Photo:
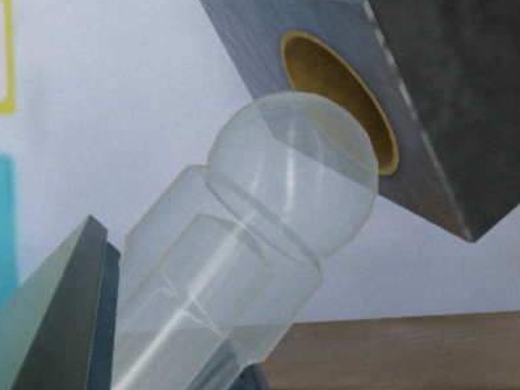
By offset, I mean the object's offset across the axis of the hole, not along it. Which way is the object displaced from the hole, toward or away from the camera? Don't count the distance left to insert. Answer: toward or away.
toward
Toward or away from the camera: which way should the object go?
Away from the camera
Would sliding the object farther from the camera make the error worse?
No
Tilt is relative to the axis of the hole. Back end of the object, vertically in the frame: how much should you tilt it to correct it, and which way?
13°, up
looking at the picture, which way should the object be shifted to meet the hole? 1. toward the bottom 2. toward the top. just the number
2
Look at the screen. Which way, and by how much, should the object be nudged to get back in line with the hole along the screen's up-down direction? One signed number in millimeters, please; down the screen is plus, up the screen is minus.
-1.8 mm
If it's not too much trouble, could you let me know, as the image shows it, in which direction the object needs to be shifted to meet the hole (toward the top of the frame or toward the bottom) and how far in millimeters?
Toward the top of the frame, 1.8 mm
